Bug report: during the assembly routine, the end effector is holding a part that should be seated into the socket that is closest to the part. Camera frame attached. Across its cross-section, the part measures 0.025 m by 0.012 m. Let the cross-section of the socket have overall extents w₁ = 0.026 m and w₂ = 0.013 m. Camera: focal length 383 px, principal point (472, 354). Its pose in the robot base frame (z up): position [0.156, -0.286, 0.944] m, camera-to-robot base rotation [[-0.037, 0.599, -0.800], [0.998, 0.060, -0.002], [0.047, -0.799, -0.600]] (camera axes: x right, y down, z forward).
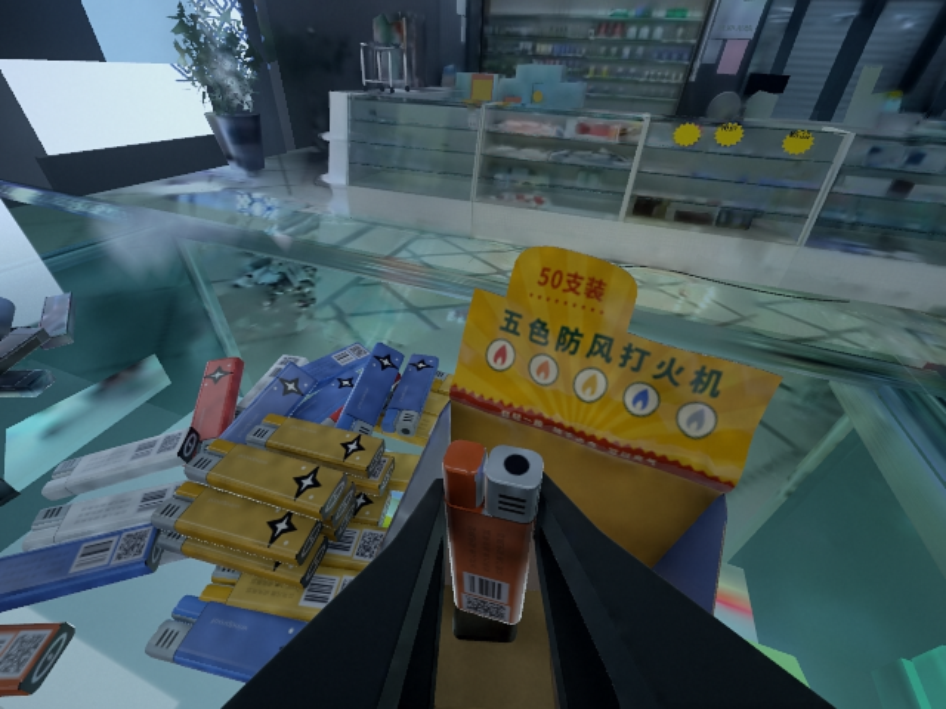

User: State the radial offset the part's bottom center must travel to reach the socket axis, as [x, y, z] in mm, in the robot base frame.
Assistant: [0.3, -0.1, 0.0]
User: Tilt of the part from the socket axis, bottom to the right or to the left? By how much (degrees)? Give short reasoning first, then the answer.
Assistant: Bottom at (489, 599)
50 mm back along its center line: (490, 528)
If it were straight, that would be at (501, 529)
The difference has a component of 10.6 px to the left
At about 3.43 px/mm, that's 10.6 / 3.43 = 3.1 mm
Its top leans asin(3.1 / 50) = 4° that way, so its bottom points to the right
Answer: 4° right
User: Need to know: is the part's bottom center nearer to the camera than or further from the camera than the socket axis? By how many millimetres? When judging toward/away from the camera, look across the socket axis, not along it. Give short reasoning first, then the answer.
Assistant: Bottom at (489, 599), socket at (484, 622)
Gap along the axis ≈ 21.4 mm
Pushed straight in, it lands at (485, 621)
Its miss has a component of 0.8 px further from the camera
Scale that way ≈ 2.81 px/mm
Offset = 0.8 / 2.81 = 0.3 mm
Answer: 0.3 mm further
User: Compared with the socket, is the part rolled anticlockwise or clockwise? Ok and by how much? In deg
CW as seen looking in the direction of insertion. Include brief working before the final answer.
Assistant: Across its bottom, its midline runs from (456, 590) to (522, 609)
Matched to the socket, that would run from (455, 598) to (522, 600)
So it's rolled about 13° clockwise
Answer: 13° clockwise
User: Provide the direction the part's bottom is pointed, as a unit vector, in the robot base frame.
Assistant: [0.00, 0.06, -1.00]
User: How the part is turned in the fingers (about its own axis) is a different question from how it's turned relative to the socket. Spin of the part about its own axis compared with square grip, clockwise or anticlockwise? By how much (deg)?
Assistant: 15° clockwise
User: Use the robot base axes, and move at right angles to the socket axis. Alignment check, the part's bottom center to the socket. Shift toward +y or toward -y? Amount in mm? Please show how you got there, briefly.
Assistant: Move to the right ≈ -0.1 mm, along [0.18, 0.98, 0.00]
Move further from the camera ≈ -0.3 mm, along [-0.98, 0.18, 0.00]
y: -0.1 × 0.98 + -0.3 × 0.18 = -0.2 mm
Answer: 0.2 mm -y
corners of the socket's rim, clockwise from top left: (454, 602), (515, 606), (517, 643), (451, 639)
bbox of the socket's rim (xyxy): [451, 602, 517, 643]
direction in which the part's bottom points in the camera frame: [0.02, 0.80, 0.60]
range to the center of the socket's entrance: 19.0 cm
